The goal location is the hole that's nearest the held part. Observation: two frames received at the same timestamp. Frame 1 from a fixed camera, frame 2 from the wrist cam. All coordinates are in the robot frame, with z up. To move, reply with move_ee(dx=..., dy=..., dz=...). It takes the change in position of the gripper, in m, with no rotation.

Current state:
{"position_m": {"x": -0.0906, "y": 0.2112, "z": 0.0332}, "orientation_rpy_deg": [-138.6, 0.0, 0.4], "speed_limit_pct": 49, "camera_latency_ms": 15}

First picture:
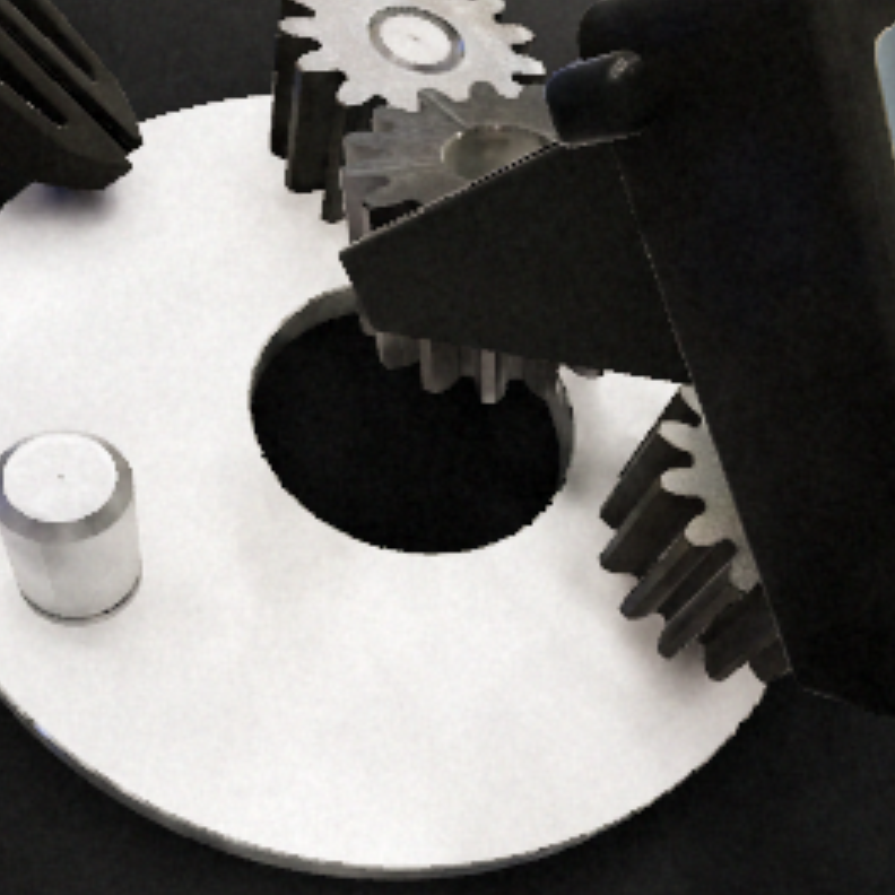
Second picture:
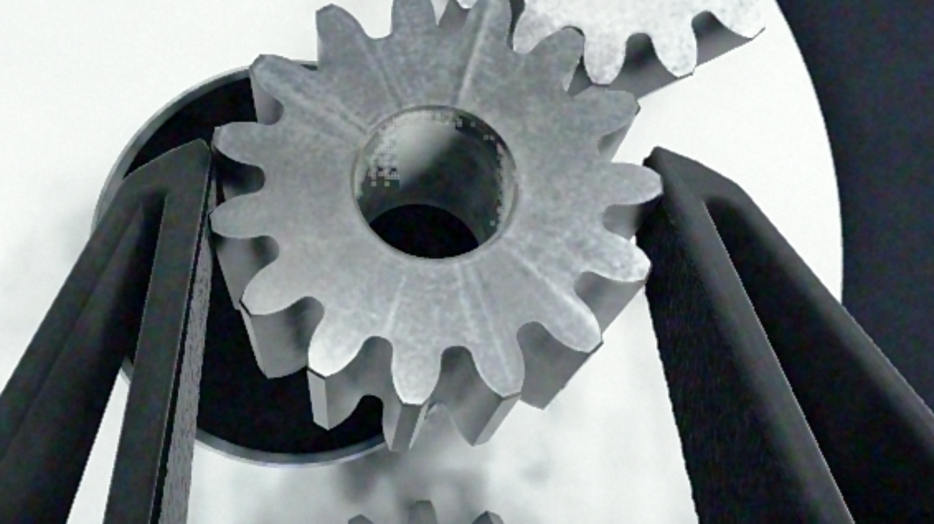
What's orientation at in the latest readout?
[-138.6, 0.0, 0.4]
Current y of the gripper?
0.2112 m
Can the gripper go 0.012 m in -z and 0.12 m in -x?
move_ee(dx=-0.1200, dy=0.0000, dz=-0.0120)
